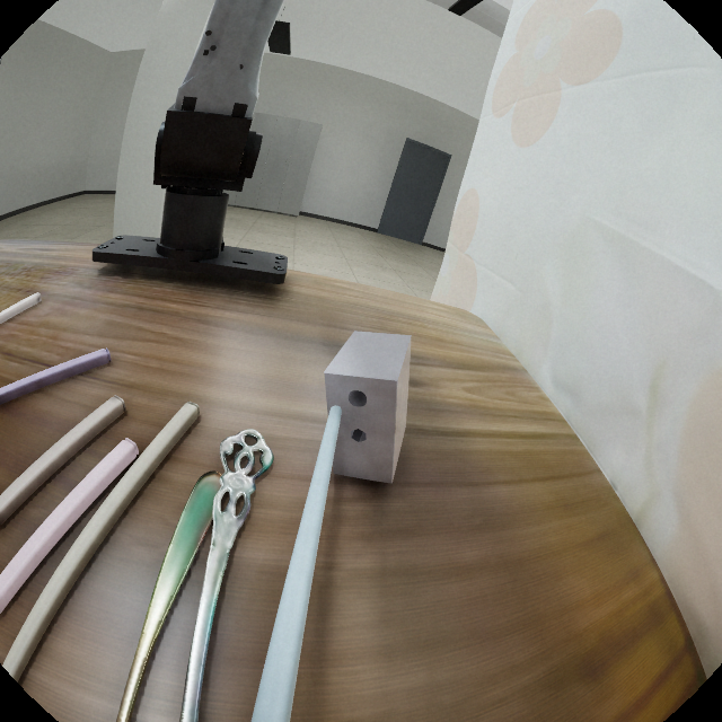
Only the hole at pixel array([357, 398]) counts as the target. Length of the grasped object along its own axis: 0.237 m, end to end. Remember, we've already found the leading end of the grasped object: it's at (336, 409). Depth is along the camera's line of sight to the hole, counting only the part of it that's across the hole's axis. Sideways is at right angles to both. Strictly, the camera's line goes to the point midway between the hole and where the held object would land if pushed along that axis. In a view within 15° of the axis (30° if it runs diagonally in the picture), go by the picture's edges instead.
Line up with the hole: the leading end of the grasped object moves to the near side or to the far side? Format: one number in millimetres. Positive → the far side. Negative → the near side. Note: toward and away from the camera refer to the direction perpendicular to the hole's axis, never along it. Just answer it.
-5.2
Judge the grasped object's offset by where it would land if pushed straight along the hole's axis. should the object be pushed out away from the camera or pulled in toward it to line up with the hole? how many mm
pulled in toward the camera, 5.2 mm
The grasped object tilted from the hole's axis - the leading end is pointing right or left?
Left
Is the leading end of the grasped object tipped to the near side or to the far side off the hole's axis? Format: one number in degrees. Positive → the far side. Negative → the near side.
6
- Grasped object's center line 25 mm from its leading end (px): (326, 454)
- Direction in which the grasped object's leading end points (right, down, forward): [0.06, -0.42, 0.91]
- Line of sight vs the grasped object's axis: 34°
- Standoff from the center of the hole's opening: 4.6 mm
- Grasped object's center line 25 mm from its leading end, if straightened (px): (311, 454)
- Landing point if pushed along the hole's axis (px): (340, 402)
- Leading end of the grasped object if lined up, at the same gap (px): (354, 405)
